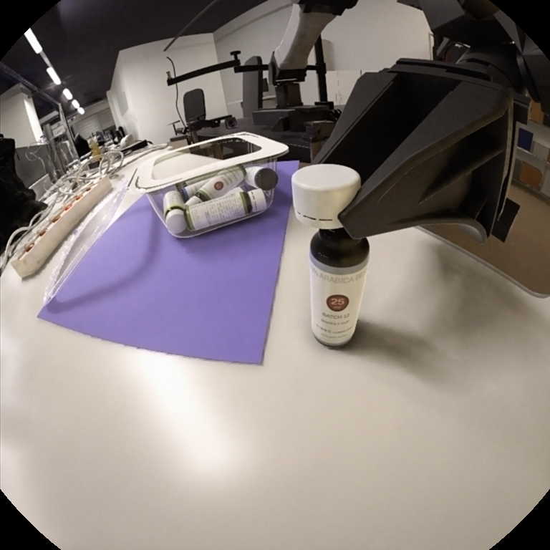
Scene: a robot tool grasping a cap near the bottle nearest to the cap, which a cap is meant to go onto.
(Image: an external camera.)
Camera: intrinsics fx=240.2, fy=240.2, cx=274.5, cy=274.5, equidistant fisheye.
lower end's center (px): (326, 211)
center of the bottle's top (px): (340, 223)
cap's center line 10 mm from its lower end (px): (326, 184)
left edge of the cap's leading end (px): (295, 211)
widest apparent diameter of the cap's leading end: 63 px
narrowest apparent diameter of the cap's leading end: 32 px
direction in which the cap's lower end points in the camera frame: [0.14, 0.71, 0.69]
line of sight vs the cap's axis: 60°
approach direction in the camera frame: [0.13, 0.72, 0.69]
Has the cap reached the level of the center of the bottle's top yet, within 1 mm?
no
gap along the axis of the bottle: 7.0 mm
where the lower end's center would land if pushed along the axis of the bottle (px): (326, 229)
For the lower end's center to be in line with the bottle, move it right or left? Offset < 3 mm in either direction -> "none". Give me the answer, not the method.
right
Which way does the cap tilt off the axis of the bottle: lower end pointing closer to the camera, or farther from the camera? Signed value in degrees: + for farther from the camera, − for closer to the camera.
1
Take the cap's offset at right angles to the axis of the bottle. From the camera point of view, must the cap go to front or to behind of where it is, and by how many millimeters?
To behind, 4.0 mm
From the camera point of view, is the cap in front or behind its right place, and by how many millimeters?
In front, 4.0 mm
